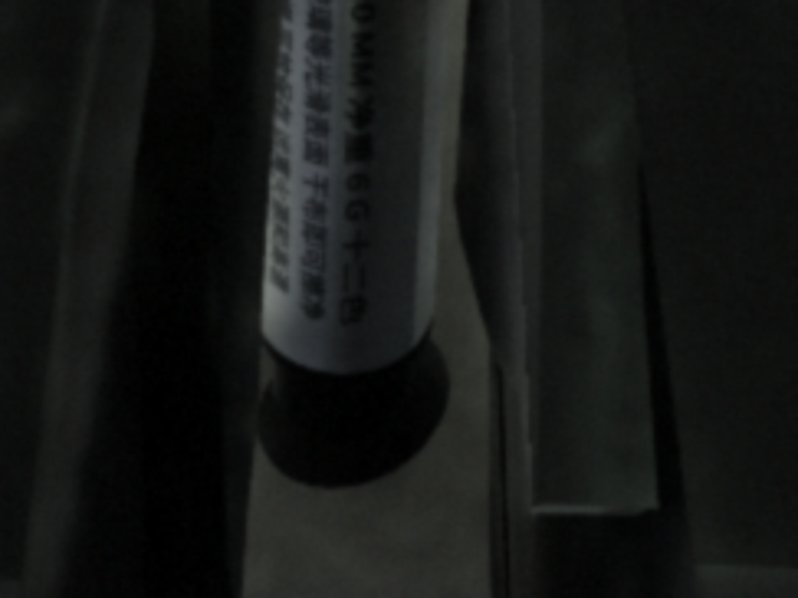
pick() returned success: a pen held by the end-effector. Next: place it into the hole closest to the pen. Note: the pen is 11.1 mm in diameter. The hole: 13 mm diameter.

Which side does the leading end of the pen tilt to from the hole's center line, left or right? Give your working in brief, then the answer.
Leading end at [342, 389]
20 mm back along its center line: [349, 152]
If it were straight, that would be at [257, 166]
The difference has a component of 90.6 px right
At about 16.91 px/mm, that's 90.6 / 16.91 = 5.4 mm
Its back end leans asin(5.4 / 20) = 16° that way, so its leading end points left
Answer: Left
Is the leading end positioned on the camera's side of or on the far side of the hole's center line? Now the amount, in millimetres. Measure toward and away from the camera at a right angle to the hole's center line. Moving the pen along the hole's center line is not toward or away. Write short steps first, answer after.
Leading end at [342, 389], hole at [353, 400]
Gap along the axis ≈ 3.5 mm
Pushed straight in, it lands at [355, 424]
Its miss has a component of 22.9 px towards the camera
Scale that way ≈ 12.21 px/mm
Offset = 22.9 / 12.21 = 1.9 mm
Answer: Camera's side, 1.9 mm
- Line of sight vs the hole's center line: 42 deg
